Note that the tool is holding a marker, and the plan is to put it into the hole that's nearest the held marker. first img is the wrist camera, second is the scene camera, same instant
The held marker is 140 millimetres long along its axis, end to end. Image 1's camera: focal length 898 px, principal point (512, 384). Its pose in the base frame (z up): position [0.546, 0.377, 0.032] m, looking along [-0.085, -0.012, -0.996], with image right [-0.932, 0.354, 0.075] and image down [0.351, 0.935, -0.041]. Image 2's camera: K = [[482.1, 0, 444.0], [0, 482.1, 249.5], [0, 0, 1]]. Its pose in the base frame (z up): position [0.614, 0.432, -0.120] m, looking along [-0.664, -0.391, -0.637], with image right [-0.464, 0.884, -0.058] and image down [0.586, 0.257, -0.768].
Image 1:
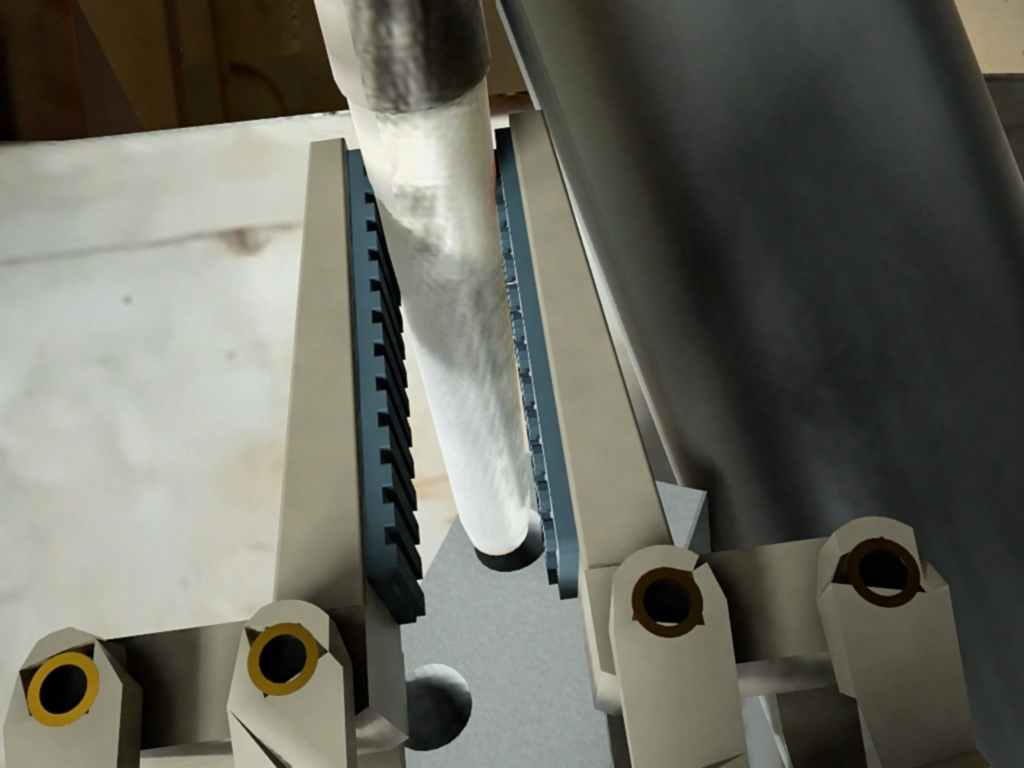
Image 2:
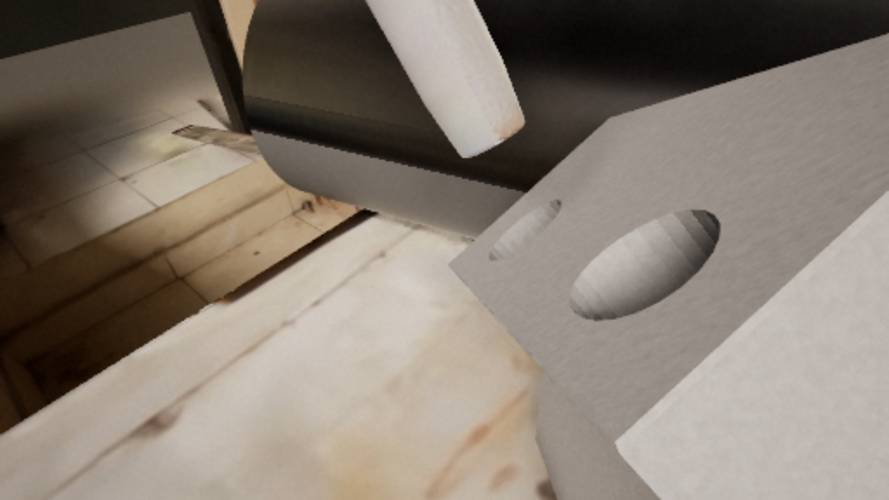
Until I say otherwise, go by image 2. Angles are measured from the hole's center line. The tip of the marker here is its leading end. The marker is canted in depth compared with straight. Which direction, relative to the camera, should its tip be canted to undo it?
Toward the camera

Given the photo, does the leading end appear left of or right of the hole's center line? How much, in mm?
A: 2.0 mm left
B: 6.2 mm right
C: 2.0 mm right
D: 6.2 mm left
B

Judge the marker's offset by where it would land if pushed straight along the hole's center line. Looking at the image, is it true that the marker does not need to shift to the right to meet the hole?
Yes

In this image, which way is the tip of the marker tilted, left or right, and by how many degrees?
Left, 11 degrees

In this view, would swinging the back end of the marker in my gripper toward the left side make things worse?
No

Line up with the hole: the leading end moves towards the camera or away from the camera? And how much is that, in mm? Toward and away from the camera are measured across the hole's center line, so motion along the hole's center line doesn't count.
Away, 7.4 mm

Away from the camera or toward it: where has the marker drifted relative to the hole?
Toward it

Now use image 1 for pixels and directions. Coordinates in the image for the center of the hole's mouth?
(510, 537)

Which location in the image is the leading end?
(497, 528)

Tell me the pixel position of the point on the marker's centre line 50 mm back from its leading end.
(472, 397)

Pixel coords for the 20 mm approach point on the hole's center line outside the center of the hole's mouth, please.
(492, 486)

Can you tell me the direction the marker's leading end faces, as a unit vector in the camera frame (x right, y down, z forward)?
[0.07, 0.57, 0.82]

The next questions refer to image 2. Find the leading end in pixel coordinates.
(493, 144)

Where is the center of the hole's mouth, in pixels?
(523, 231)

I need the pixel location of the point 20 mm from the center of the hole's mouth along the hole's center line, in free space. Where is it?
(457, 154)

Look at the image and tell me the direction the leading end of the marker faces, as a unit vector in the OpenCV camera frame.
[0.50, 0.82, 0.27]

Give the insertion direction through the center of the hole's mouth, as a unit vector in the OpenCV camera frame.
[0.66, 0.73, 0.19]

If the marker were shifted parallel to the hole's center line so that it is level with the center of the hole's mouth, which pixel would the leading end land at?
(555, 218)

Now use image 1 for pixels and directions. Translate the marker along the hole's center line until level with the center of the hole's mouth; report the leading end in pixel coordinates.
(513, 572)
